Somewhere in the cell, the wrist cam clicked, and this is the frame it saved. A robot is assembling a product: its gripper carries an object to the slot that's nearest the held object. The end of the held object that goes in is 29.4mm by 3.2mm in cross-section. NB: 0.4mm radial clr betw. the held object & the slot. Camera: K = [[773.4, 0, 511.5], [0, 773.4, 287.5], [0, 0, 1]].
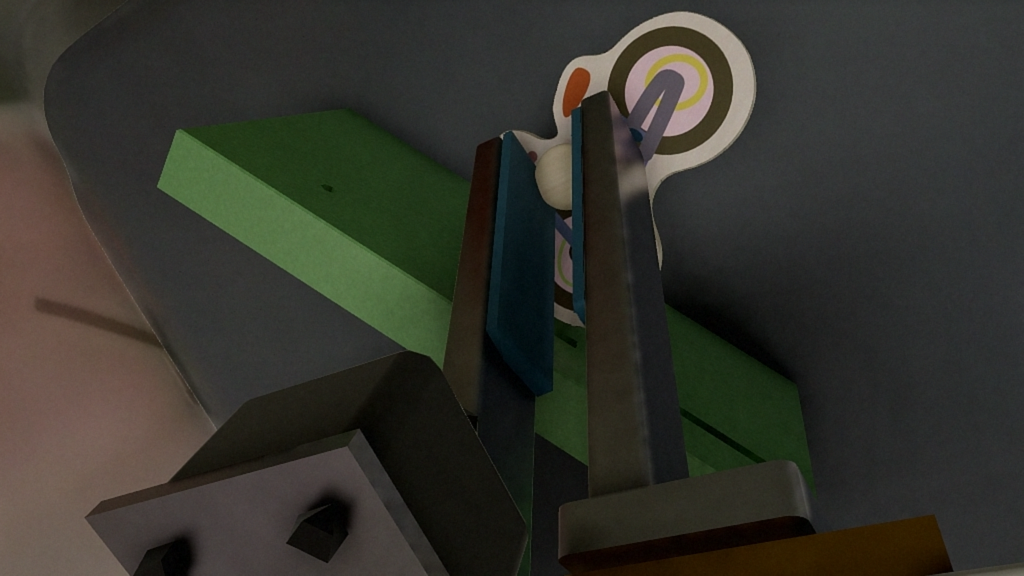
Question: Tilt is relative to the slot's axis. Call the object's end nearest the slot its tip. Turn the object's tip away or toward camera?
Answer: away

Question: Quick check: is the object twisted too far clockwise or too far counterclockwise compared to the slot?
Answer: clockwise

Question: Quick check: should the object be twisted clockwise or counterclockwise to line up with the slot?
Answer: counterclockwise

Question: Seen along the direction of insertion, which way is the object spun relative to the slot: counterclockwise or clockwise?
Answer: It's spun clockwise.

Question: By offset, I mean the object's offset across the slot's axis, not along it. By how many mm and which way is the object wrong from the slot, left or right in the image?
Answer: 7 mm right
